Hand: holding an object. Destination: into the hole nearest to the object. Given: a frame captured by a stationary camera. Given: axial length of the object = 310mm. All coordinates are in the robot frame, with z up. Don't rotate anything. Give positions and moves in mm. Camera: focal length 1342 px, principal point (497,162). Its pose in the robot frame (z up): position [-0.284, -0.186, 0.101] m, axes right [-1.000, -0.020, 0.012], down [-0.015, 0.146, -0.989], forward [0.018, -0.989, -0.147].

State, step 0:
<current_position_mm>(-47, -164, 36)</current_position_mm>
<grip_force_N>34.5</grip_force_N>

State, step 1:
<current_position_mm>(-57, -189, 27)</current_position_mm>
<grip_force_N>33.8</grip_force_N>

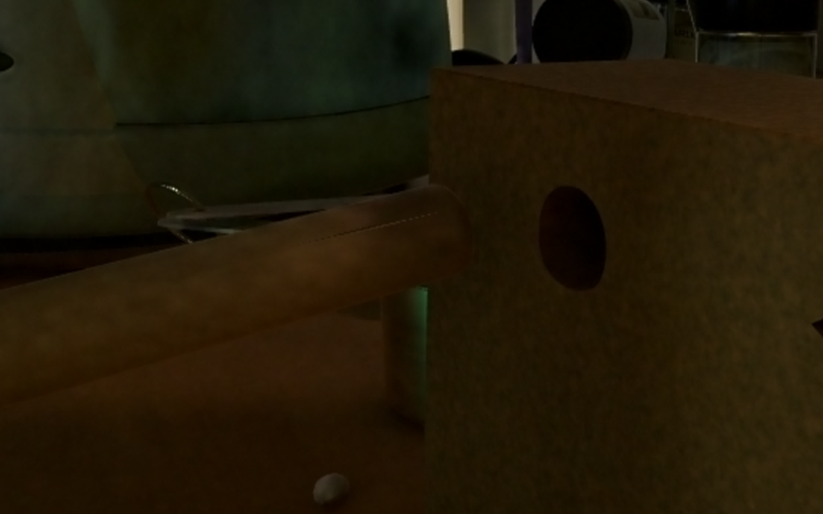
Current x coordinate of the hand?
-57

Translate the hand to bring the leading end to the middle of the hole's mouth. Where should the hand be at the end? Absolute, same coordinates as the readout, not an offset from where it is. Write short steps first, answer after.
Now at (-57, -189, 27)
Move by (-13, -8, -3)
x: -57 - 13 = -70
y: -189 - 8 = -197
z: 27 - 3 = 24
So: (-70, -197, 24)
